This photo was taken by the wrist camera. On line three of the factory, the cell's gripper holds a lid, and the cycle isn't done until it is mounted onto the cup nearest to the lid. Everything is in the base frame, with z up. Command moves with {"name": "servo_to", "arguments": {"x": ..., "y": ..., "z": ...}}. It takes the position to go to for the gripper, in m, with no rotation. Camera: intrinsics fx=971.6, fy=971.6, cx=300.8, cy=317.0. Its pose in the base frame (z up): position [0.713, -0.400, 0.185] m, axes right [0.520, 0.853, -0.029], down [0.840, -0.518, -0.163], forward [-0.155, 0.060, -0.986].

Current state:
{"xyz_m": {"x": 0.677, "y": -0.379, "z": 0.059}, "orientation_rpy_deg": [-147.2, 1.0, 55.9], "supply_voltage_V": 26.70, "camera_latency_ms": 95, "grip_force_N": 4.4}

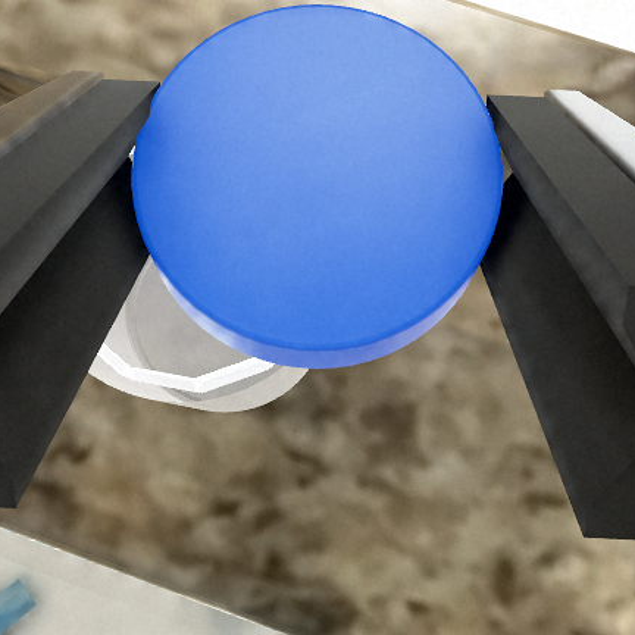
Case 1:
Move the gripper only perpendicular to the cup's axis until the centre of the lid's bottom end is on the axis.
{"name": "servo_to", "arguments": {"x": 0.671, "y": -0.397, "z": 0.059}}

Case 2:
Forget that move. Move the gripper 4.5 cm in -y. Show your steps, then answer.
Now at {"x": 0.677, "y": -0.379, "z": 0.059}
Move by {"x": 0.000, "y": -0.045, "z": 0.000}
x: 0.677 + 0.000 = 0.677
y: -0.379 - 0.045 = -0.424
z: 0.059 + 0.000 = 0.059
Final answer: {"name": "servo_to", "arguments": {"x": 0.677, "y": -0.424, "z": 0.059}}
